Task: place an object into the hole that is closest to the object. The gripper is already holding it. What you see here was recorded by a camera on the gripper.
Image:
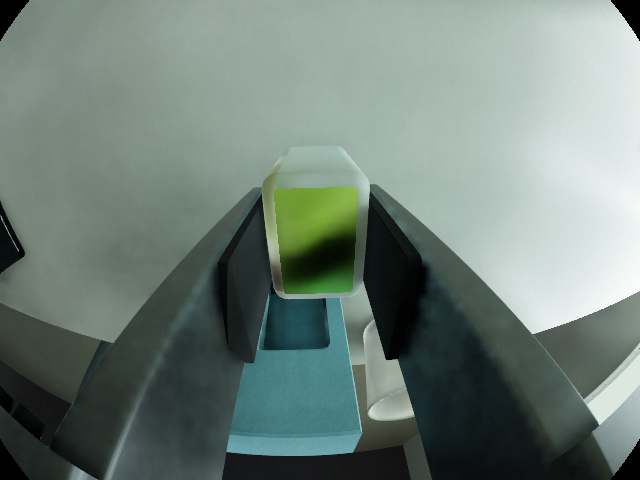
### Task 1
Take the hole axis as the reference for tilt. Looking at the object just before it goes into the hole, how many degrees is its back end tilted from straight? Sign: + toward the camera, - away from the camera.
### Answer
-3°
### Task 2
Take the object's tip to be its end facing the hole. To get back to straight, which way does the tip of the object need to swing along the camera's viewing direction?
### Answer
Away from the camera
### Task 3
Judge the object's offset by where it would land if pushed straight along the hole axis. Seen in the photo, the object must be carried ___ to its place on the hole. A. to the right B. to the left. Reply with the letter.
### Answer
B
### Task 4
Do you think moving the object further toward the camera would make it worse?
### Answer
Yes
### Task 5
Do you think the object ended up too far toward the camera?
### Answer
Yes
